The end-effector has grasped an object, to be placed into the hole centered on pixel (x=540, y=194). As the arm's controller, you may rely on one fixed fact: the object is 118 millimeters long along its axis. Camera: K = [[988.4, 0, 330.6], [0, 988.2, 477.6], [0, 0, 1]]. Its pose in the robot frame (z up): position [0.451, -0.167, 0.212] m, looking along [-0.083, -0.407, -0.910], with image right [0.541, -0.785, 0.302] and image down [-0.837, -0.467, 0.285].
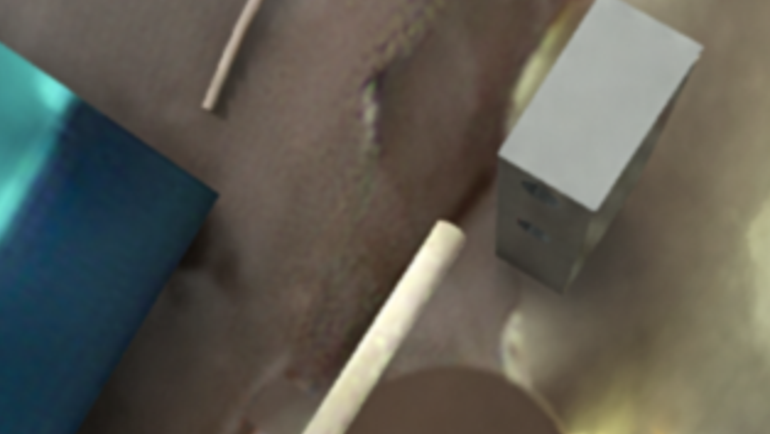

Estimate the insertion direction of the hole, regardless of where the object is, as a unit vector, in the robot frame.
[1.00, 0.00, 0.00]
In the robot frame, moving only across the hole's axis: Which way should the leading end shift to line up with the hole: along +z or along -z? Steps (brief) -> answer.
Move right ≈ 8.9 mm, along [0.00, -0.91, 0.40]
Move to the far side ≈ 5.4 mm, along [0.00, -0.40, -0.91]
z: 8.9 × 0.4 + 5.4 × -0.91 = -1.4 mm
Answer: -z
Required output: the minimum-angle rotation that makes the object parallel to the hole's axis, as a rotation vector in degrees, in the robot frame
[0, -8, 3]
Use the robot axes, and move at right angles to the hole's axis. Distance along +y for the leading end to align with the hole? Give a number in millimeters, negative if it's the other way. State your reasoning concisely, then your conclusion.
Move right ≈ 8.9 mm, along [0.00, -0.91, 0.40]
Move to the far side ≈ 5.4 mm, along [0.00, -0.40, -0.91]
y: 8.9 × -0.91 + 5.4 × -0.4 = -10.3 mm
Answer: -10.3
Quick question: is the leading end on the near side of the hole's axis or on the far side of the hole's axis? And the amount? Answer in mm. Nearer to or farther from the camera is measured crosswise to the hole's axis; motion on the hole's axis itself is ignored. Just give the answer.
near side, 5.4 mm
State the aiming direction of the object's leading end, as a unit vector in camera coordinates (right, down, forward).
[0.53, -0.84, 0.07]
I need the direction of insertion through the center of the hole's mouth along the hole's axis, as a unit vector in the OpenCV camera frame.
[0.54, -0.84, -0.08]
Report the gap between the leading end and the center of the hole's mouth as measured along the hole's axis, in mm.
14.0 mm
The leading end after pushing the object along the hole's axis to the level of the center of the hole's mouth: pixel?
(500, 156)
